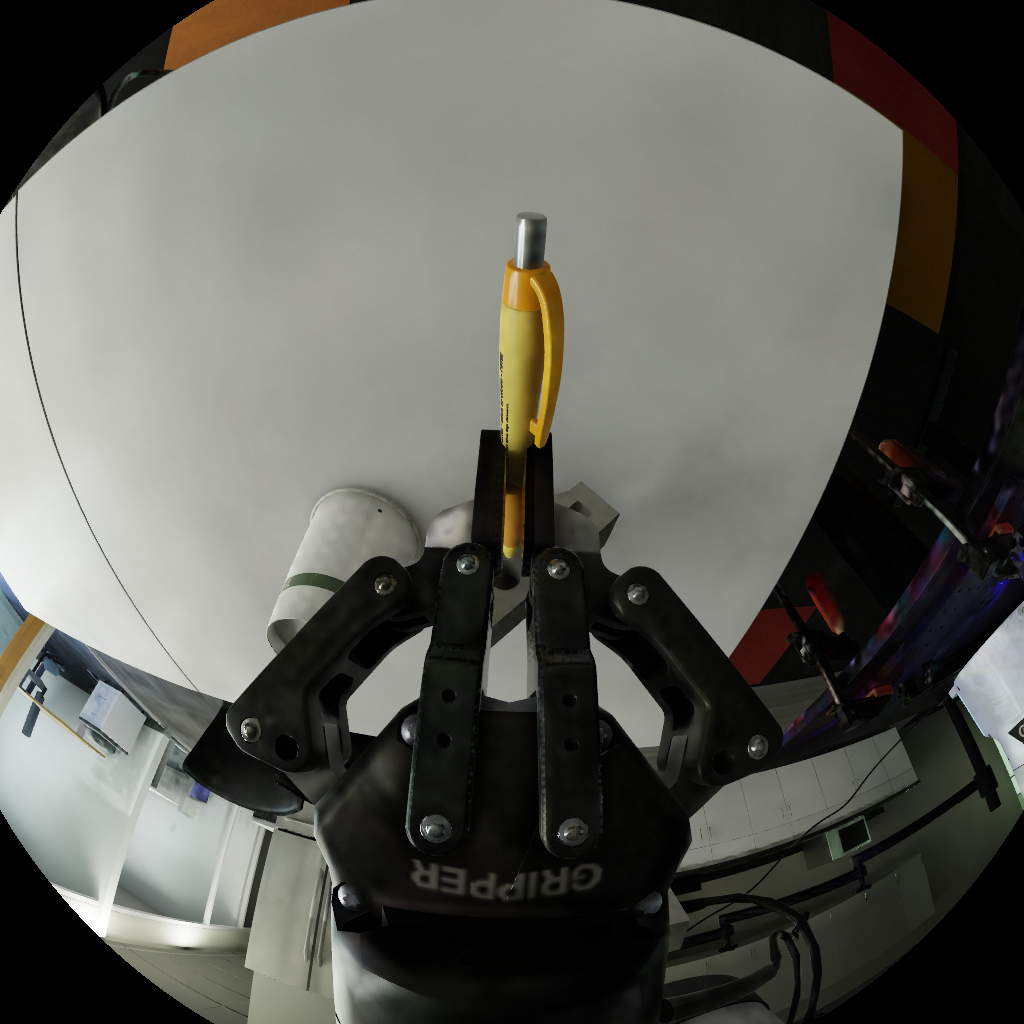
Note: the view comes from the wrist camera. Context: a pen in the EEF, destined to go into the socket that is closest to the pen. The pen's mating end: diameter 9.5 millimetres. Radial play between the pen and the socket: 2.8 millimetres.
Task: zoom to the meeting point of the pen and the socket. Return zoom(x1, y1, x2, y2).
zoom(450, 510, 550, 610)
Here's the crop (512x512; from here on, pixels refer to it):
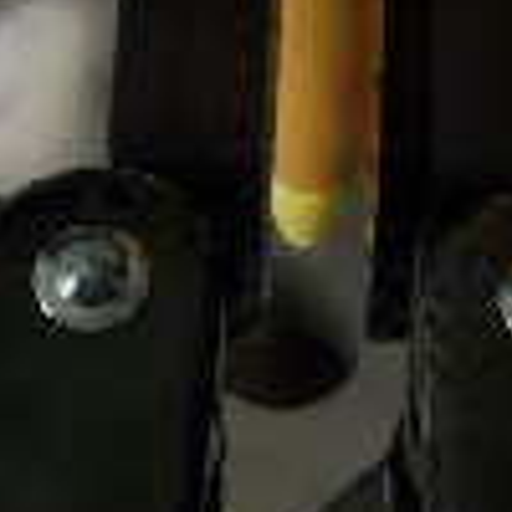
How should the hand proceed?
Move the pen 4.5 mm toward the viewer. Then push it straight in.
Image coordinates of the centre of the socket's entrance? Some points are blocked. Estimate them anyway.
(280, 331)
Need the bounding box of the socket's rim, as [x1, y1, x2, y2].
[198, 256, 363, 409]
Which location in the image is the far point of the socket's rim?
(283, 256)
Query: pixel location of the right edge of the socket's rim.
(364, 334)
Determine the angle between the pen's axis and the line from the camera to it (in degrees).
26
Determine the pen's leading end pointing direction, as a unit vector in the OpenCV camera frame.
[-0.03, 0.52, 0.85]
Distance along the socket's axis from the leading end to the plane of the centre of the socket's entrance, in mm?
13.0 mm
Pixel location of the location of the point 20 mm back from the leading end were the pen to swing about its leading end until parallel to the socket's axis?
(310, 116)
